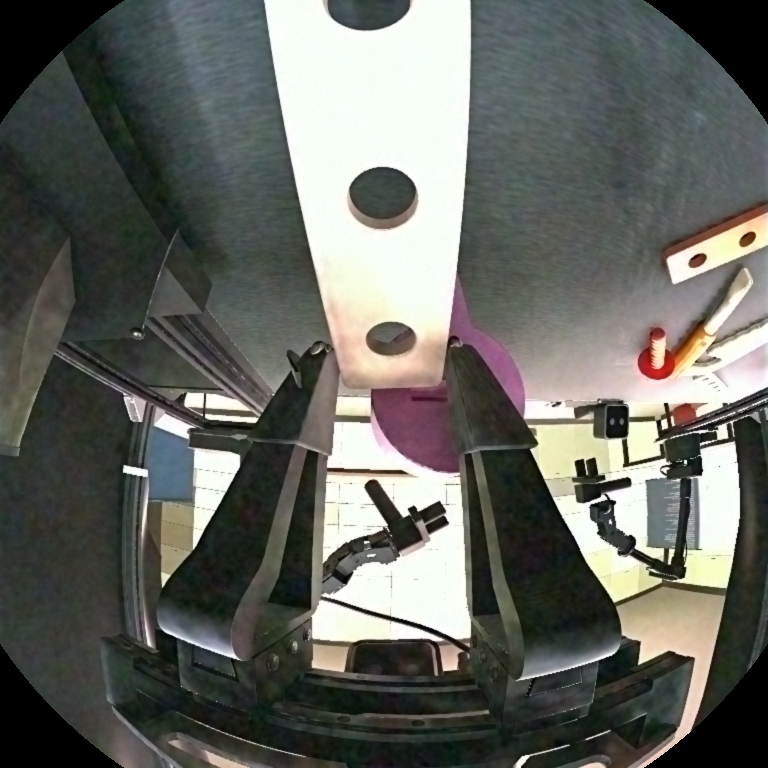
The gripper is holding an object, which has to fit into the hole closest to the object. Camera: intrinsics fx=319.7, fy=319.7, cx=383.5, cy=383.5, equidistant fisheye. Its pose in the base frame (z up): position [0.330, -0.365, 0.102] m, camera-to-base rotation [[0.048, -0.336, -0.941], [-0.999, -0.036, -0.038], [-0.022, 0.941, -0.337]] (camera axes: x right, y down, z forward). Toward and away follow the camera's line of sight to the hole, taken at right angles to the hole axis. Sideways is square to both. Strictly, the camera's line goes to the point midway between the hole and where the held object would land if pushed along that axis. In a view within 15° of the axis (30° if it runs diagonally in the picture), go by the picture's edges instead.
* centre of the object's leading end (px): [392, 381]
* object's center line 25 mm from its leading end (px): [389, 321]
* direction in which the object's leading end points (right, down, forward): [0.05, 0.58, 0.81]
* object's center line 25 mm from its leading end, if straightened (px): [400, 344]
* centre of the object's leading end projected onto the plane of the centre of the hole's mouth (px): [388, 400]
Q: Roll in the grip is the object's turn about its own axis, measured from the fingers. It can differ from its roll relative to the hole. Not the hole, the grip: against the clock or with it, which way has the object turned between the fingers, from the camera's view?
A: against
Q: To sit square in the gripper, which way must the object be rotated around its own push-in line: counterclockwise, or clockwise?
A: It must be rotated clockwise, by 2 degrees.
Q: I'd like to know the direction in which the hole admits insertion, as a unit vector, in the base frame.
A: [-1.00, 0.00, 0.00]
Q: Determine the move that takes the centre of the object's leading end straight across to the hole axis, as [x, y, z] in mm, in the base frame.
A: [0.0, -24.3, -4.6]
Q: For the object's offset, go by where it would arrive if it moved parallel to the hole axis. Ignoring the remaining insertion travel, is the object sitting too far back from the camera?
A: No.
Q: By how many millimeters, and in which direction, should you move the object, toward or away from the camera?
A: 15.3 mm away from the camera
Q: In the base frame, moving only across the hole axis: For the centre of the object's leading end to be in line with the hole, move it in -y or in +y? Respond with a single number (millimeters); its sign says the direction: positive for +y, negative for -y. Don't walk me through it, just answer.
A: -24.3
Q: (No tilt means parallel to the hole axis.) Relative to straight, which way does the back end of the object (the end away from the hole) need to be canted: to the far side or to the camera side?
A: Camera side
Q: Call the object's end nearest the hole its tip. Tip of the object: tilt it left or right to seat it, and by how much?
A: Left by 13°
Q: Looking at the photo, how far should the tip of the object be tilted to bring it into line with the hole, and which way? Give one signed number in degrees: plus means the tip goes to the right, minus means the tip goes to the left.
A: -13°
